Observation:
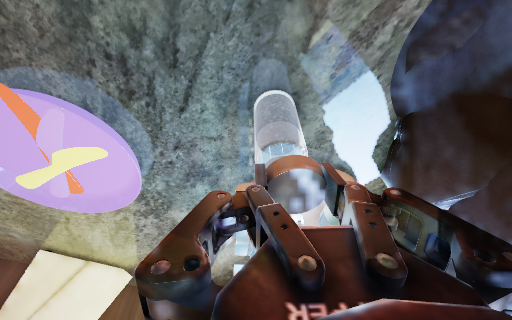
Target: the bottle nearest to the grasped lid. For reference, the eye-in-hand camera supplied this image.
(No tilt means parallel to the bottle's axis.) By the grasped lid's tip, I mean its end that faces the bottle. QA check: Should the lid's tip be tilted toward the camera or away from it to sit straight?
The tip should be tilted 6.7° toward the camera.
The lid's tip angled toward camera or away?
away
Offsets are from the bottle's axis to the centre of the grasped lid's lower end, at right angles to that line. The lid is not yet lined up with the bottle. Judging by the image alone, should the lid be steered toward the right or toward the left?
Toward the left
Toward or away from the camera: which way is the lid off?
Toward the camera
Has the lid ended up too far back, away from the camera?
No
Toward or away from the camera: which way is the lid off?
Toward the camera
